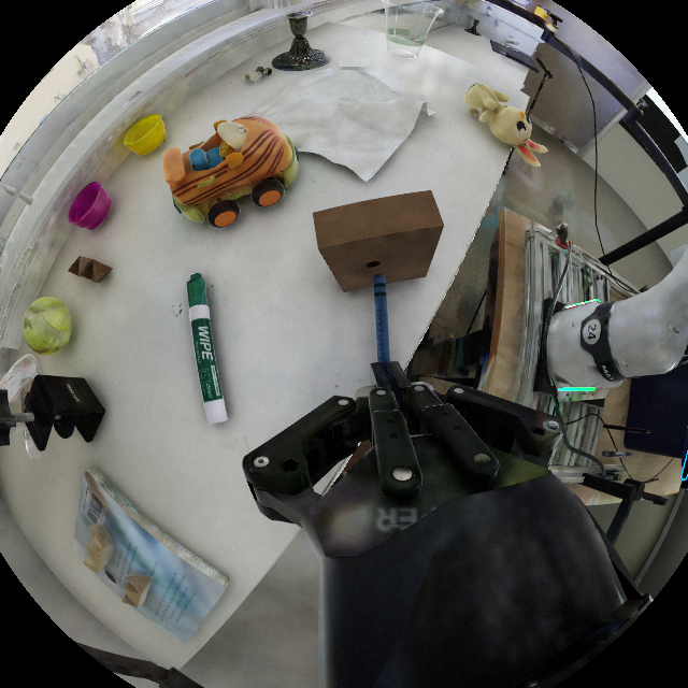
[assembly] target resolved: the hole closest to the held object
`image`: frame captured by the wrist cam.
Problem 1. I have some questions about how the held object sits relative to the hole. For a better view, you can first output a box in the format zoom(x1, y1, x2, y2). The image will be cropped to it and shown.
zoom(330, 240, 440, 350)
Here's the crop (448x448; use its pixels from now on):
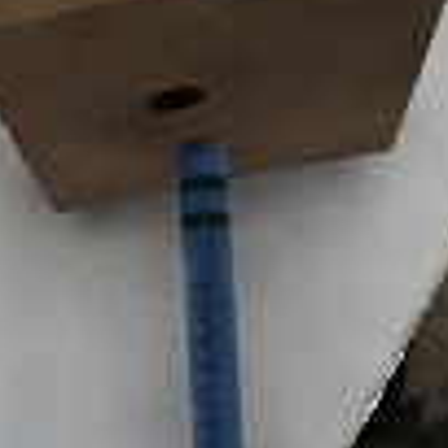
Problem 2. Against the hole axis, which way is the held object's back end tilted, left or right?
left
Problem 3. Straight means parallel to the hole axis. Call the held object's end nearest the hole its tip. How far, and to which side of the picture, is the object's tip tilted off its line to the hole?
8° to the right
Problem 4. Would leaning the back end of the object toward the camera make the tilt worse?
No
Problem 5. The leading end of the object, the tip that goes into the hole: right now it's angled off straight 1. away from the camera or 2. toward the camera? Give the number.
2
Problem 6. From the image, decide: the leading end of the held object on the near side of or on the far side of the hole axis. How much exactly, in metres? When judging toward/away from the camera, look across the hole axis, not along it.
0.0078 m to the far side
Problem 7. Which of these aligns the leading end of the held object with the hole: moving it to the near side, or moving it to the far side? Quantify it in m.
0.0078 m to the near side
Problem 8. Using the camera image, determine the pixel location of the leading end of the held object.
(199, 143)
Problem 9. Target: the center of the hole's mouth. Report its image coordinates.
(176, 99)
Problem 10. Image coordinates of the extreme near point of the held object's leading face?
(198, 136)
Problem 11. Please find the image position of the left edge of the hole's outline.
(146, 105)
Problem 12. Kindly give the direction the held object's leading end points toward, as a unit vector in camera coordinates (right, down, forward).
[-0.04, -1.00, 0.04]
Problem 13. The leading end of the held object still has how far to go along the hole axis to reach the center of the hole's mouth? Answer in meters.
0.0050 m
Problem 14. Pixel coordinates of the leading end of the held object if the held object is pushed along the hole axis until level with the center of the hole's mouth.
(193, 114)
